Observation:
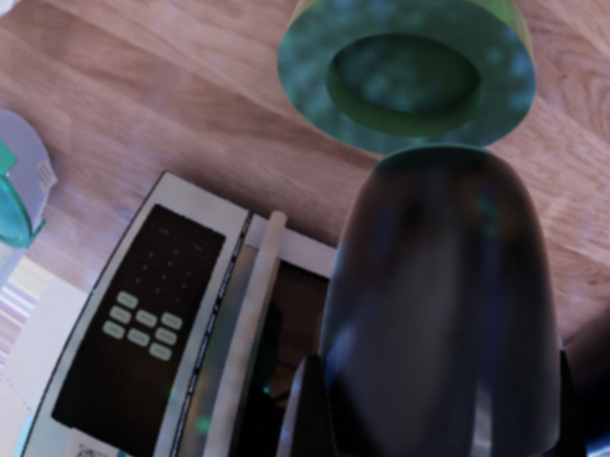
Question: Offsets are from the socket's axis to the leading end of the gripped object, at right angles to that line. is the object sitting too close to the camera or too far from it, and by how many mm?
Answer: too far from the camera, 3.5 mm
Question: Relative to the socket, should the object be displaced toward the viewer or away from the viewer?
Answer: Toward the viewer
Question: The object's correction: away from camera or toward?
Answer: Toward the camera.
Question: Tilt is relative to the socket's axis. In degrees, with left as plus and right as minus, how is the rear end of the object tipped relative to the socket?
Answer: -3°
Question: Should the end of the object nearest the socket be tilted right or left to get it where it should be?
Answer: right
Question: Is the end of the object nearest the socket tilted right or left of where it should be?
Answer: left
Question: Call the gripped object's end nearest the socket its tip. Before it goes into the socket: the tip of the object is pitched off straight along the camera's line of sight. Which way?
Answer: Toward the lens
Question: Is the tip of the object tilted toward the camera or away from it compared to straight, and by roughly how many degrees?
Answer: Toward the camera, 3°
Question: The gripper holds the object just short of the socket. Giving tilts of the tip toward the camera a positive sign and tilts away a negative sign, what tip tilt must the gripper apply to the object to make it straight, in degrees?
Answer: -3°
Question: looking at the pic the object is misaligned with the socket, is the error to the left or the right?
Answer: to the right
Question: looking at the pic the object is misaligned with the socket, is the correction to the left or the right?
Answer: to the left
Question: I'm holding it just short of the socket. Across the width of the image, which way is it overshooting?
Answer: To the right.
